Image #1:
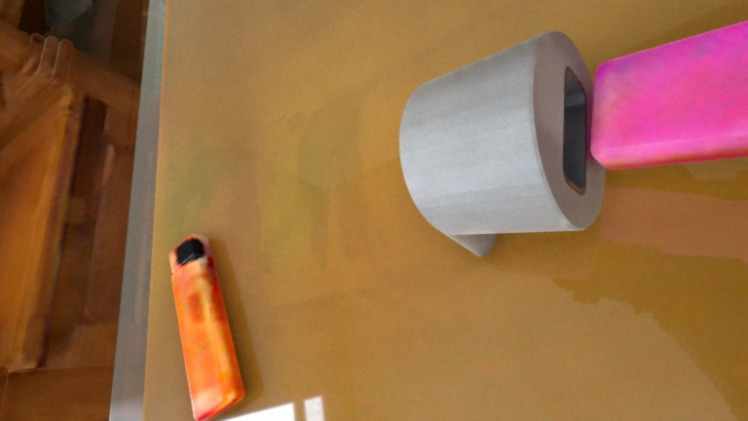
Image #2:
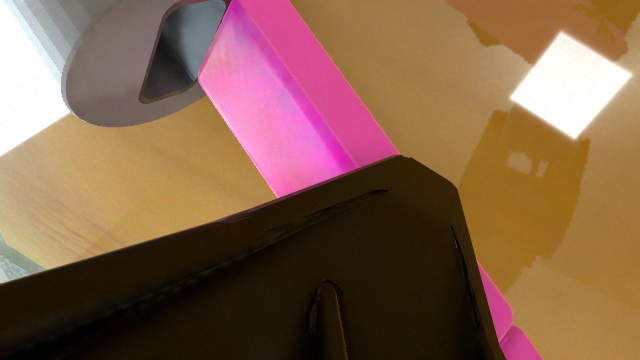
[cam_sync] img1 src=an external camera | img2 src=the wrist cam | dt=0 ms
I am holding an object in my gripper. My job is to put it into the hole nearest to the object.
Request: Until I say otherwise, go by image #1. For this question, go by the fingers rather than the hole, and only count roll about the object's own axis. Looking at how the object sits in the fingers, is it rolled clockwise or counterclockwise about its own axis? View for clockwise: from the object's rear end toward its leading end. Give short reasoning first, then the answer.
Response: Across its leading end, its midline runs from (594, 165) to (599, 73)
Square in the fingers, that would run from (592, 162) to (601, 77)
So it's rolled about 9° counterclockwise
So: counterclockwise

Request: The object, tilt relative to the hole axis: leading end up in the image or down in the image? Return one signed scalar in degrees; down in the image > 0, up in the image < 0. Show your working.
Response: Leading end at (596, 118)
20 mm back along its center line: (719, 95)
If it were straight, that would be at (718, 90)
The difference has a component of 4.7 px down in the image
At about 5.5 px/mm, that's 4.7 / 5.5 = 0.9 mm
Its rear end leans asin(0.9 / 20) = 3° that way, so its leading end points up in the image
So: -3

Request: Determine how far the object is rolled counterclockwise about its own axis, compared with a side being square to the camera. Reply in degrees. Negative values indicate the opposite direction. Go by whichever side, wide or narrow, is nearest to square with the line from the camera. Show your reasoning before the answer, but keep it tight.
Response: Across its leading end, its midline runs from (594, 165) to (599, 73)
Square to the camera, that would run from (602, 167) to (591, 67)
So it's rolled about 27° clockwise
So: -27

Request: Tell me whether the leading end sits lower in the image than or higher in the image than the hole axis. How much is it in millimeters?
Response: higher, 1.7 mm

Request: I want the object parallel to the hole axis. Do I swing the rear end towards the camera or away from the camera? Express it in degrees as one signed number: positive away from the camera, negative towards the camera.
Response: +1

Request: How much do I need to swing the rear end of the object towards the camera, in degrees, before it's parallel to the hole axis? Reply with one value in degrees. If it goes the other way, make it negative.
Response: -1

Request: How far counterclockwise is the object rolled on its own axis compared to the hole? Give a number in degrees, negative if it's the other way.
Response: +1

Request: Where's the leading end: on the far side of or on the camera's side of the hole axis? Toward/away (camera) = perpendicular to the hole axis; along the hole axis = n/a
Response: far side

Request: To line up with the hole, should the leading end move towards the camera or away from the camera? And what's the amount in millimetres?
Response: towards, 9.0 mm
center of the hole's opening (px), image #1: (575, 131)
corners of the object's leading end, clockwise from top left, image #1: (591, 62), (605, 84), (601, 172), (586, 157)
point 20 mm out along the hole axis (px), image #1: (701, 104)
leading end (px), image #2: (231, 30)
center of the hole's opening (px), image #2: (182, 52)
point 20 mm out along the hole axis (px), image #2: (247, 142)
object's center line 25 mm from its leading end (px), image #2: (313, 146)
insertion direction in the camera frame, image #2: [-0.59, -0.80, 0.15]
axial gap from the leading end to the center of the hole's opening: 1.9 mm
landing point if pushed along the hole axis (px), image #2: (225, 22)
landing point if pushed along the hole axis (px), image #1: (587, 120)

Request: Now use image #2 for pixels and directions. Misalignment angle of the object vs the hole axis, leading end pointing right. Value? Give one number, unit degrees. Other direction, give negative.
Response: +1
